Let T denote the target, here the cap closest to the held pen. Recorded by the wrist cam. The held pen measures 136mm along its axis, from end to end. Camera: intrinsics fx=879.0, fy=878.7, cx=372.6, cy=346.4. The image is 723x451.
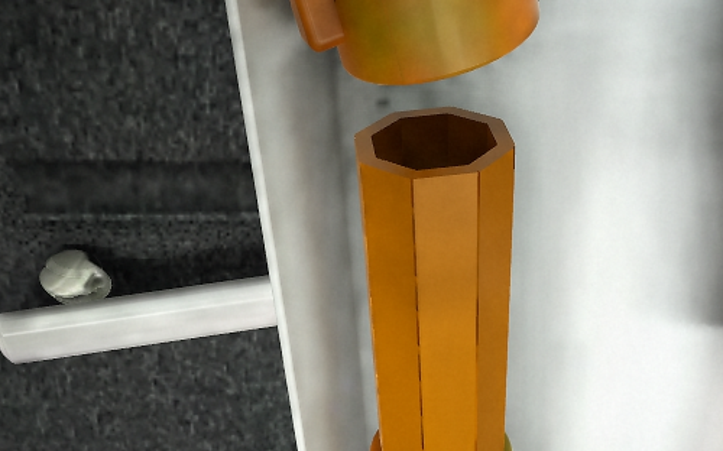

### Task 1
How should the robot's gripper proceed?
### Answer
Swing the held pen's back end 11 degrees to the right, pivoting on its leading end. Move the held pen 2.3 mm to the right and 3.0 mm away from the viewer. Then guide it straight in.
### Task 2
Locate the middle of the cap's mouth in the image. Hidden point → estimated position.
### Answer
(439, 37)
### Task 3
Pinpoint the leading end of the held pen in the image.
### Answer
(433, 140)
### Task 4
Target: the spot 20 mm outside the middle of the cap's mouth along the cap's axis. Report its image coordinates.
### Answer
(481, 239)
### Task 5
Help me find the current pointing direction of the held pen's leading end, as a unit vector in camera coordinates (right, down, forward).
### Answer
[-0.06, -0.78, -0.62]
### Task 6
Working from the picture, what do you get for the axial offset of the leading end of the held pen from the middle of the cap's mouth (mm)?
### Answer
7.2 mm
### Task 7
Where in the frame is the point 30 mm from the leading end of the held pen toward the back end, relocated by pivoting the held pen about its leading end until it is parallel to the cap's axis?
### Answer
(491, 392)
